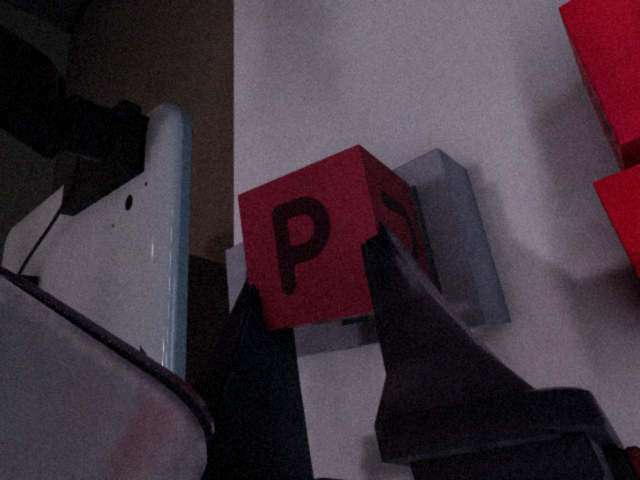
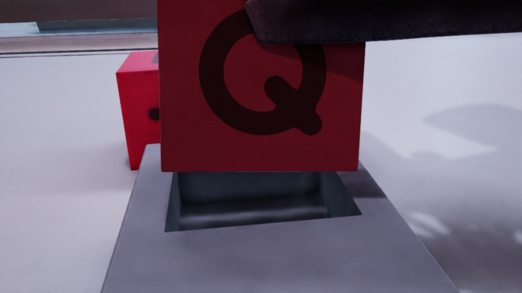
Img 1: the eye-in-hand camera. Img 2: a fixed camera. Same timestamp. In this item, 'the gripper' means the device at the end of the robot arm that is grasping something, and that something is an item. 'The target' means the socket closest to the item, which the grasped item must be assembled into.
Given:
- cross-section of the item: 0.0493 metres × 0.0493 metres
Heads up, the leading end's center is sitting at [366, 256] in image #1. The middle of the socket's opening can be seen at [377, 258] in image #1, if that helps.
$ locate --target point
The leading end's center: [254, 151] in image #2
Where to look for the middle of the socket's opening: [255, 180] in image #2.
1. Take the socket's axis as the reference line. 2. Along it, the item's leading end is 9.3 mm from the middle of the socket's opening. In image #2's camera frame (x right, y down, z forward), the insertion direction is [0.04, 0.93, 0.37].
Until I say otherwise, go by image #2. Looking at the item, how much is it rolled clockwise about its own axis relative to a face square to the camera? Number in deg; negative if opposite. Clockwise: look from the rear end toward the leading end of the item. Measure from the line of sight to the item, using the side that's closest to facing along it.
-4
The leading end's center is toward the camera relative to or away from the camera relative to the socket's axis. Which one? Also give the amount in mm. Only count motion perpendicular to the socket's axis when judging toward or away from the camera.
Away, 0.7 mm
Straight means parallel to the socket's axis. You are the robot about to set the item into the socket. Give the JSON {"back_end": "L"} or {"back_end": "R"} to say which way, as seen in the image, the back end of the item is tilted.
{"back_end": "R"}
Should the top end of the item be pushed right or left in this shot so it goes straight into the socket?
Left.
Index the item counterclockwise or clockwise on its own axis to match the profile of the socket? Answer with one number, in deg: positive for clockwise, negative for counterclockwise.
-1
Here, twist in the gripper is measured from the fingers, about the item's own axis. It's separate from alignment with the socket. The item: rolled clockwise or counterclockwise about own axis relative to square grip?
Clockwise
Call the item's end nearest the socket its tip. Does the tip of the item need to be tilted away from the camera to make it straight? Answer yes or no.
yes
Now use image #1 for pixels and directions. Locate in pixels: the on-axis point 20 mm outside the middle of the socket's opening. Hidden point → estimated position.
[350, 253]
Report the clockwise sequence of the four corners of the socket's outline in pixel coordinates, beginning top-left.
[325, 224], [415, 184], [444, 303], [341, 326]
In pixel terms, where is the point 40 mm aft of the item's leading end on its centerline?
[318, 246]
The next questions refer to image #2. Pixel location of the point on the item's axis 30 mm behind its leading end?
[255, 49]
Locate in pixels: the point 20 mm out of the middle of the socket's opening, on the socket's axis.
[252, 118]
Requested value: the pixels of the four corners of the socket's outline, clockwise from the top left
[175, 154], [319, 144], [362, 215], [164, 232]
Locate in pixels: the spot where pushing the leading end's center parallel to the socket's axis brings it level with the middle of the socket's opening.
[255, 179]
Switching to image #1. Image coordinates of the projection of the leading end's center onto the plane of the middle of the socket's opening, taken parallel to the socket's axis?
[378, 258]
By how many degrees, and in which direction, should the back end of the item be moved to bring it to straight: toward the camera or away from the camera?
11°, away from the camera
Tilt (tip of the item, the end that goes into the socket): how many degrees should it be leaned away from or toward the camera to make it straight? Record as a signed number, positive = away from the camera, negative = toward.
-11°
